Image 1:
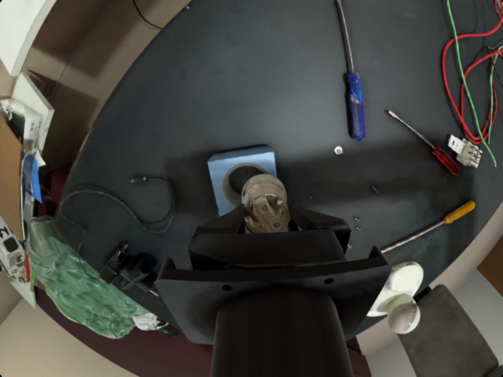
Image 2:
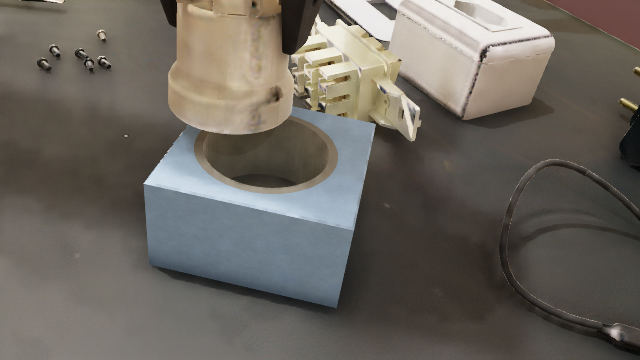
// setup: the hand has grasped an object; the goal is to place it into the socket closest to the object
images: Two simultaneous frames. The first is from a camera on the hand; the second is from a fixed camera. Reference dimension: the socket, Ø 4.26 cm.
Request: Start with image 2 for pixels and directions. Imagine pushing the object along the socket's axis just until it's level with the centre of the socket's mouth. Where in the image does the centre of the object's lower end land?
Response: [230, 130]
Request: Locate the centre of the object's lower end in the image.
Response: [231, 105]
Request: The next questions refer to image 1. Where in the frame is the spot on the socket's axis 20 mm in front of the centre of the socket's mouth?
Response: [246, 195]
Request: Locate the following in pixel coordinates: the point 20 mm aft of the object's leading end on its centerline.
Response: [264, 204]
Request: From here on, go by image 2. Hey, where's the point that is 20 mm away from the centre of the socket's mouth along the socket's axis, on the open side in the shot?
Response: [272, 95]
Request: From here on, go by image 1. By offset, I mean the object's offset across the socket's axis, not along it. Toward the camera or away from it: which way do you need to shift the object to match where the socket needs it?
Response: Toward
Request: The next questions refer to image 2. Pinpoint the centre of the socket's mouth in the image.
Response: [267, 148]
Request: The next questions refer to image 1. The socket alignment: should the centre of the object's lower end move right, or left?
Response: Left
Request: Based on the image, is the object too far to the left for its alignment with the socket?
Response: No
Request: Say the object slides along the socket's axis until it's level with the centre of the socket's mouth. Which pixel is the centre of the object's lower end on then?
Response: [263, 190]
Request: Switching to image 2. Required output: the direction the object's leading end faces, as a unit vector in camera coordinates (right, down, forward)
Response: [-0.13, 0.82, 0.55]
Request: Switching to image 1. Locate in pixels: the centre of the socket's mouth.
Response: [247, 187]
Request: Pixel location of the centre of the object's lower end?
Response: [263, 194]
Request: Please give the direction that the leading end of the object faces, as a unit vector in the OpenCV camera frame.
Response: [0.00, -0.40, 0.91]
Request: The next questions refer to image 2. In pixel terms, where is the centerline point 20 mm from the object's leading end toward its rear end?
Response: [233, 48]
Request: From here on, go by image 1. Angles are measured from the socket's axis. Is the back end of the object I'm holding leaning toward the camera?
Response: No.
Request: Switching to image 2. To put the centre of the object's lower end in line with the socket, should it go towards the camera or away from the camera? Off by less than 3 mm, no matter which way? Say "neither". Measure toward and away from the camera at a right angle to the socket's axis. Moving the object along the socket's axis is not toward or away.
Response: Towards
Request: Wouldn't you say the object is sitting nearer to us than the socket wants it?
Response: No
